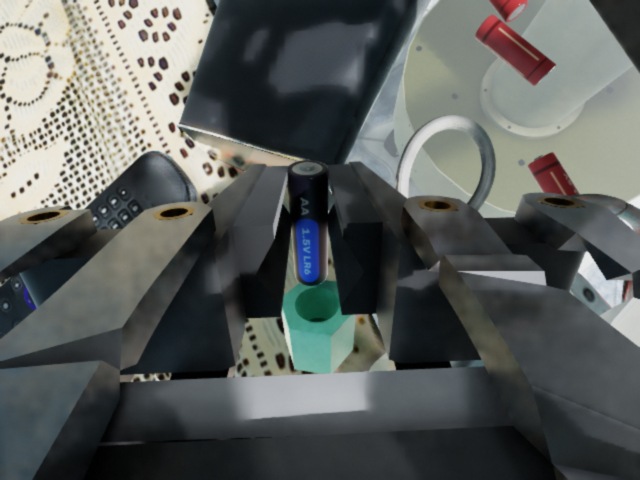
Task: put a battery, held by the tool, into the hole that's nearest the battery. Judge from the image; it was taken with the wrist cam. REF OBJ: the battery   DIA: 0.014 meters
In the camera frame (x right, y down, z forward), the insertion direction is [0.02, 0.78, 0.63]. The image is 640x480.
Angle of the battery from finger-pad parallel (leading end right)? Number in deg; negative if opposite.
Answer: 0
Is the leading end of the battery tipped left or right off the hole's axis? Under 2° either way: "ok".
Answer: ok
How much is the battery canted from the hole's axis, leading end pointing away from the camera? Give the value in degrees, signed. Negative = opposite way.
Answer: -1
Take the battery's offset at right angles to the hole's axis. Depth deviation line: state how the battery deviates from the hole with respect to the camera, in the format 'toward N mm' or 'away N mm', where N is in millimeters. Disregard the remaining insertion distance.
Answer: away 9.3 mm
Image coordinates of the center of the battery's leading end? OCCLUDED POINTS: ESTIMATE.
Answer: (311, 275)
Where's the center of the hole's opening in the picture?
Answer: (316, 303)
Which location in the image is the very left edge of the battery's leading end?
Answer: (294, 275)
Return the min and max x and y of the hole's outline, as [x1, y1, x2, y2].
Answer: [294, 287, 338, 322]
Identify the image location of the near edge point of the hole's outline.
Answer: (317, 322)
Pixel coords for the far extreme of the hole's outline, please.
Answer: (315, 287)
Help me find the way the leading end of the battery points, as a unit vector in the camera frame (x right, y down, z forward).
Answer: [0.01, 0.79, 0.61]
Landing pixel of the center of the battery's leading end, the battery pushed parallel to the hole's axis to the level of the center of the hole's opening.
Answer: (312, 287)
